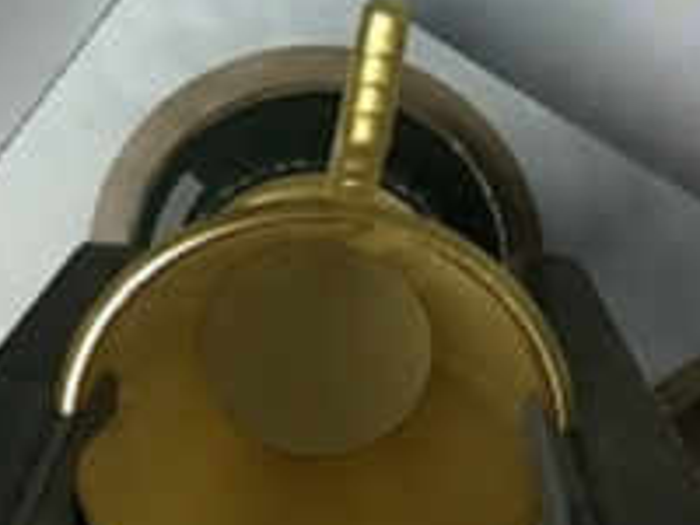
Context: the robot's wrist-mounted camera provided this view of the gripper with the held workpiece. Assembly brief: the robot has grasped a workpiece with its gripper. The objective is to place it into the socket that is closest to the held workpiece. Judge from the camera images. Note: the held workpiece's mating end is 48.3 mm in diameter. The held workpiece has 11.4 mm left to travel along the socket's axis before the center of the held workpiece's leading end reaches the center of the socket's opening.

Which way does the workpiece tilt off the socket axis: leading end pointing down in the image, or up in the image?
up

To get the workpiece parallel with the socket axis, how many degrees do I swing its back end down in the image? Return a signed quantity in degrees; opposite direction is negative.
-4.2

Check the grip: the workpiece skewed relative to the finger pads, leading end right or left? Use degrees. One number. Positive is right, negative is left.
-1.1

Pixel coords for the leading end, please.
[317, 269]

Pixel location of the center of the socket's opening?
[315, 264]

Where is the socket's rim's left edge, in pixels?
[126, 259]

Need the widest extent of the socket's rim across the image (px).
379 px

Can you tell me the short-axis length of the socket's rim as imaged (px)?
359 px
